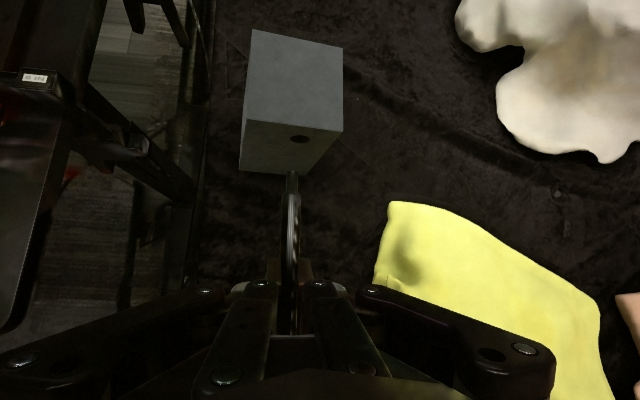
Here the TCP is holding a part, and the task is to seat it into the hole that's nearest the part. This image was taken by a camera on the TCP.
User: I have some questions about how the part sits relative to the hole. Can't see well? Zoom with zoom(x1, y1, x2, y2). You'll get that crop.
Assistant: zoom(230, 100, 350, 220)
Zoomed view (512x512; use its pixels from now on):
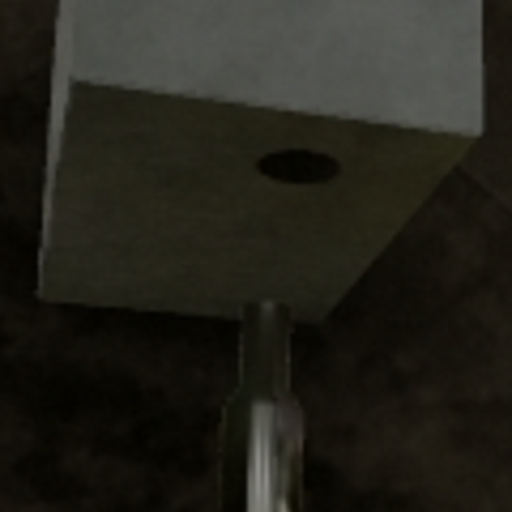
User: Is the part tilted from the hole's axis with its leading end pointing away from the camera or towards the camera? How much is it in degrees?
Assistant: towards, 4 degrees
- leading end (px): (267, 307)
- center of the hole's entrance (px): (299, 167)
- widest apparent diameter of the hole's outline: 84 px
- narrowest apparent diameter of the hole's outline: 34 px
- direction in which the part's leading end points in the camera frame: [0.02, -0.99, 0.15]
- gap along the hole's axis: 19.4 mm
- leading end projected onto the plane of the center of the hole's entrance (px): (271, 160)
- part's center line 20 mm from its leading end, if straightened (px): (262, 467)
